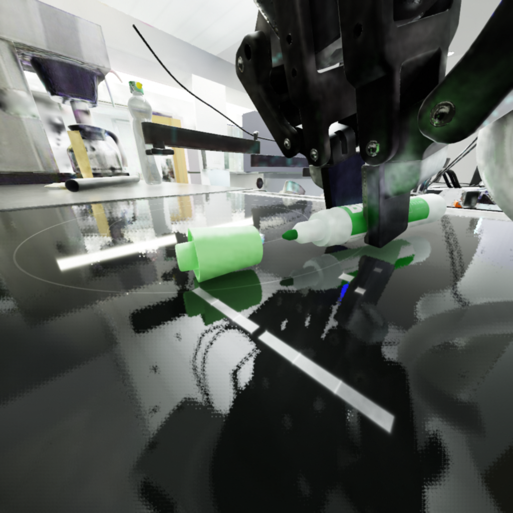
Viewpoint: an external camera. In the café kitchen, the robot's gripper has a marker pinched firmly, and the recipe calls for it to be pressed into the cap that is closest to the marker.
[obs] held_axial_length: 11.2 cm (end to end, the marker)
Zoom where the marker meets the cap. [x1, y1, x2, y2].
[210, 170, 350, 310]
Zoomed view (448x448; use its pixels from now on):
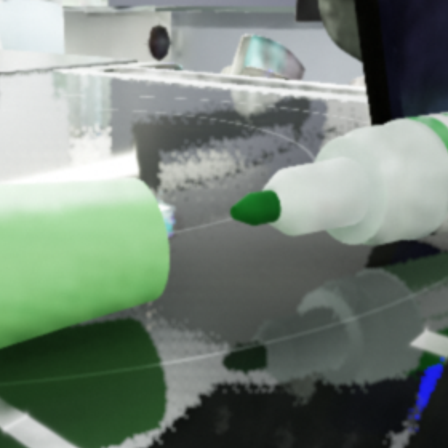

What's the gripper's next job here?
It's lined up and straight, so push it straight in.

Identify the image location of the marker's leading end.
x=233, y=213

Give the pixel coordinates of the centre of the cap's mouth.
x=140, y=240

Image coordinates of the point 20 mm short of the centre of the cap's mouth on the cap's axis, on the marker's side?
x=272, y=217

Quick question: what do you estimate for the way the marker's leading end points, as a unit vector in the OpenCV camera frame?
[-0.89, 0.20, -0.41]

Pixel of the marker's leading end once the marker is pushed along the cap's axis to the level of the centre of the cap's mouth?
x=142, y=228

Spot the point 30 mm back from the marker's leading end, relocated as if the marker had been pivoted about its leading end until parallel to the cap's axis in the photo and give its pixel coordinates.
x=401, y=185
